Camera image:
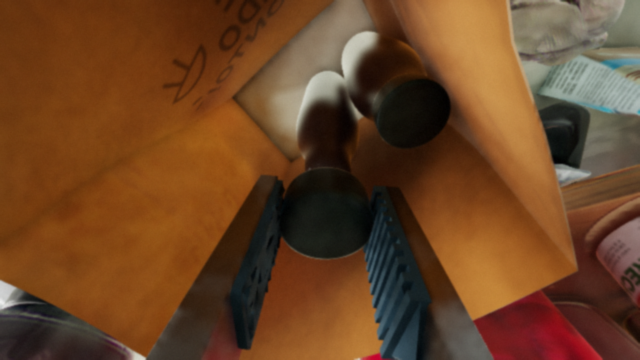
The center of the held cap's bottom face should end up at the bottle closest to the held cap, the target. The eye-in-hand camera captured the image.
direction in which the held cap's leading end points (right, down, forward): [0.01, -0.57, 0.82]
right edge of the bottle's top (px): (347, 179)
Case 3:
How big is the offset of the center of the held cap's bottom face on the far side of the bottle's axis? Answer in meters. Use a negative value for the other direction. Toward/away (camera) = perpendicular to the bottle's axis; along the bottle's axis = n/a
-0.0139
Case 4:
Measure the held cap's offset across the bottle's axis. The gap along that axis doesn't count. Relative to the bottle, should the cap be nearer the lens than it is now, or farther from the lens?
Farther
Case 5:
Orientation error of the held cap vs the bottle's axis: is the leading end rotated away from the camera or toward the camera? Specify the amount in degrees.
away, 1 deg
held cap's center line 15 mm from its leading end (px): (326, 231)
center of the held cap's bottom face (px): (326, 201)
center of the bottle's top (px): (327, 179)
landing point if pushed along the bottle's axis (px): (326, 157)
